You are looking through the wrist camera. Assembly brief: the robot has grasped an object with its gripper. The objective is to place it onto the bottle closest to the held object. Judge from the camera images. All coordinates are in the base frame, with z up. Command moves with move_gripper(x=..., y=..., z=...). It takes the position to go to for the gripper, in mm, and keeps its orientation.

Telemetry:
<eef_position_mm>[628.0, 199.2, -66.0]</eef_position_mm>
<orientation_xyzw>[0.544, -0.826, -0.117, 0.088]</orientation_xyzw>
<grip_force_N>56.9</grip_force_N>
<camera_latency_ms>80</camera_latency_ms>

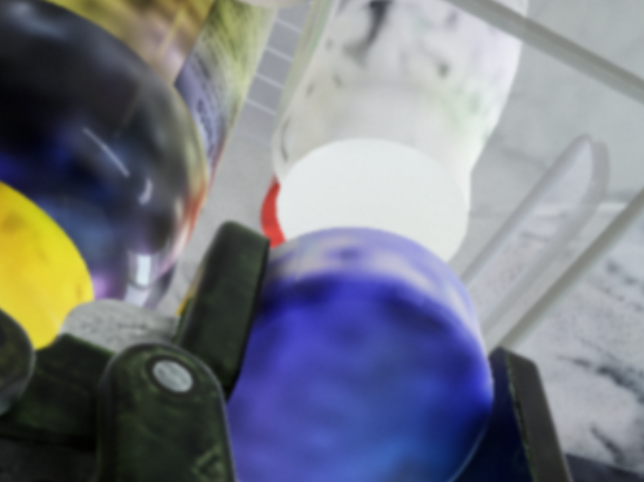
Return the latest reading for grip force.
56.9 N
